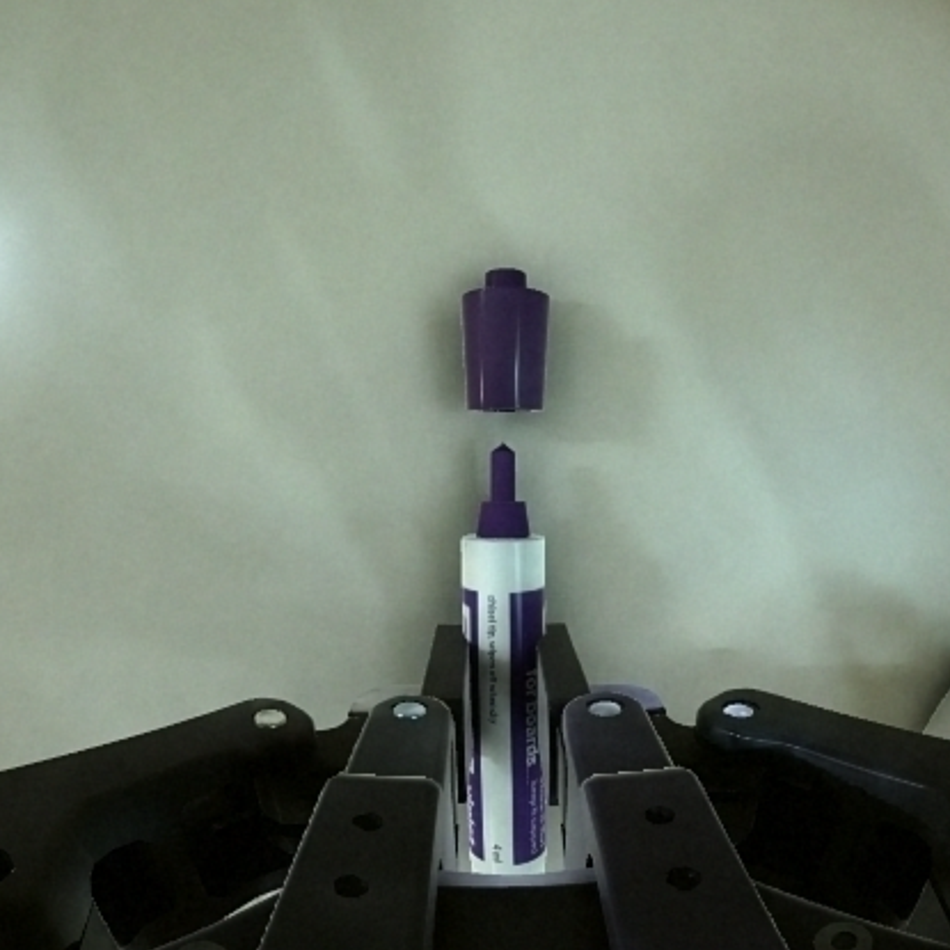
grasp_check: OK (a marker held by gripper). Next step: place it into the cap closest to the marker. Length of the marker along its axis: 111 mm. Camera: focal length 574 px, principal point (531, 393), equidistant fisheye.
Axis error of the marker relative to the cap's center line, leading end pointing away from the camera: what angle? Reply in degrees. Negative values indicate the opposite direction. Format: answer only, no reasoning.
4
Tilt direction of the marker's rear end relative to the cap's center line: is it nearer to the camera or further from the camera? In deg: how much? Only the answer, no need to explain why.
nearer, 4°
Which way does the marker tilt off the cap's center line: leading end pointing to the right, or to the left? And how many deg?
0°
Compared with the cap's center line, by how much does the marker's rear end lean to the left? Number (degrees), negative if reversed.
0
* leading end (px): (502, 442)
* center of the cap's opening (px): (505, 411)
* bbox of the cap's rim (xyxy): [478, 409, 532, 412]
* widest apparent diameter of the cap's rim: 54 px
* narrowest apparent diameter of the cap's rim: 3 px
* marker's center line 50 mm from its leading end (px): (504, 680)
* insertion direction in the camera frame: [0.00, -1.00, 0.07]
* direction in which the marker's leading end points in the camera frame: [0.00, -0.99, 0.15]
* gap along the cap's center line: 0.0064 m
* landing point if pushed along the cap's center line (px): (502, 410)
